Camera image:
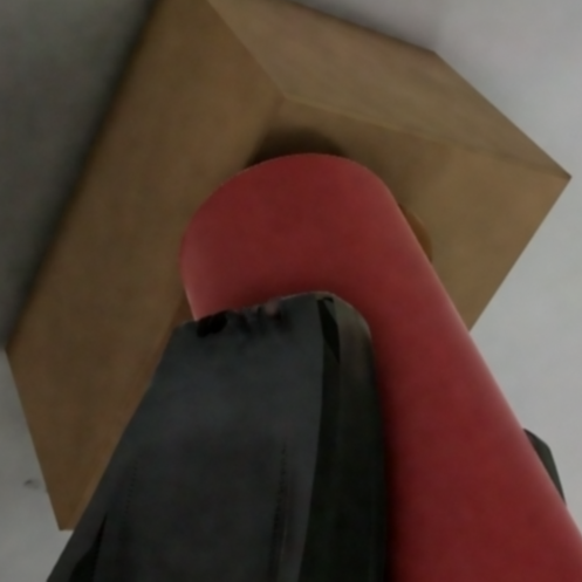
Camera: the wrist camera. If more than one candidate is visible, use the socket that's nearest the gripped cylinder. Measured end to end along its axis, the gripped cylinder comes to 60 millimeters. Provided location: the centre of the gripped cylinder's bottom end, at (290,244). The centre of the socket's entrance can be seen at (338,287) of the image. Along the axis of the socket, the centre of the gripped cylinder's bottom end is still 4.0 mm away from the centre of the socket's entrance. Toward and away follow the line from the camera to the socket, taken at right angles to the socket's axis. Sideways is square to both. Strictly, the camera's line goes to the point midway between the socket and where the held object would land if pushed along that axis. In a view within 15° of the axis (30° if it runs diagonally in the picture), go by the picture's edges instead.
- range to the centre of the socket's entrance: 14.6 cm
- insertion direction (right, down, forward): [-0.39, -0.58, 0.71]
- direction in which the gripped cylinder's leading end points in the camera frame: [-0.26, -0.65, 0.72]
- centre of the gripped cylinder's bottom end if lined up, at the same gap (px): (350,304)
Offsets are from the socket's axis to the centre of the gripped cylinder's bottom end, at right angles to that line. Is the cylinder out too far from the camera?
No
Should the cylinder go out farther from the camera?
Yes
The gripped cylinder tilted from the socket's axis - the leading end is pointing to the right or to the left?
right
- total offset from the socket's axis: 16 mm
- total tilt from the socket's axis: 9°
